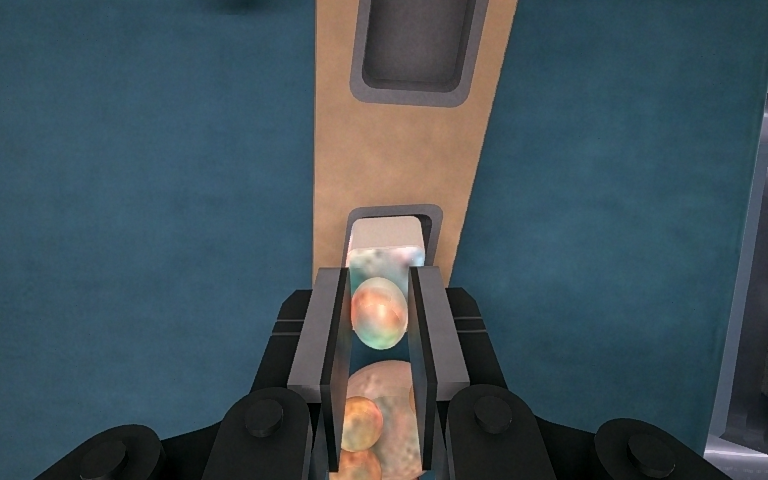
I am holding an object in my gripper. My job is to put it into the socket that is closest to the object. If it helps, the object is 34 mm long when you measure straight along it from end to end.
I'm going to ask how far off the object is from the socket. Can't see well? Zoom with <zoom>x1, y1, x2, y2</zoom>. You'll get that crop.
<zoom>270, 180, 500, 410</zoom>
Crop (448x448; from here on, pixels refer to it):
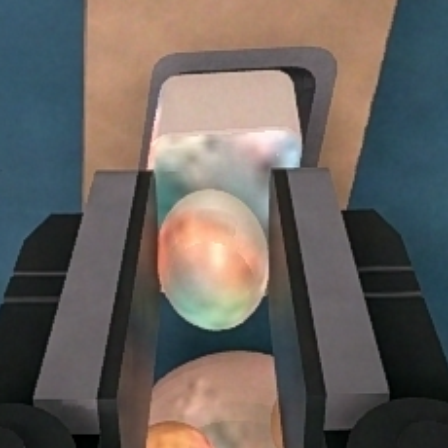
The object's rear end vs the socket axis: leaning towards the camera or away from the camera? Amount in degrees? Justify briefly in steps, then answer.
Leading end at (215, 145)
30 mm back along its center line: (211, 268)
If it were straight, that would be at (212, 282)
The difference has a component of 13.3 px towards the camera
At about 5.85 px/mm, that's 13.3 / 5.85 = 2.3 mm
Its rear end leans asin(2.3 / 30) = 4° that way, so its leading end points away from the camera
Final answer: towards, 4°
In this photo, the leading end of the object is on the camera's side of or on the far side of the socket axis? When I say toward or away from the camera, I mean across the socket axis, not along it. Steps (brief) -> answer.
Leading end at (215, 145), socket at (228, 147)
Gap along the axis ≈ 3.5 mm
Pushed straight in, it lands at (215, 132)
Its miss has a component of 14.5 px towards the camera
Scale that way ≈ 5.08 px/mm
Offset = 14.5 / 5.08 = 2.9 mm
Final answer: camera's side
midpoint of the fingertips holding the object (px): (214, 267)
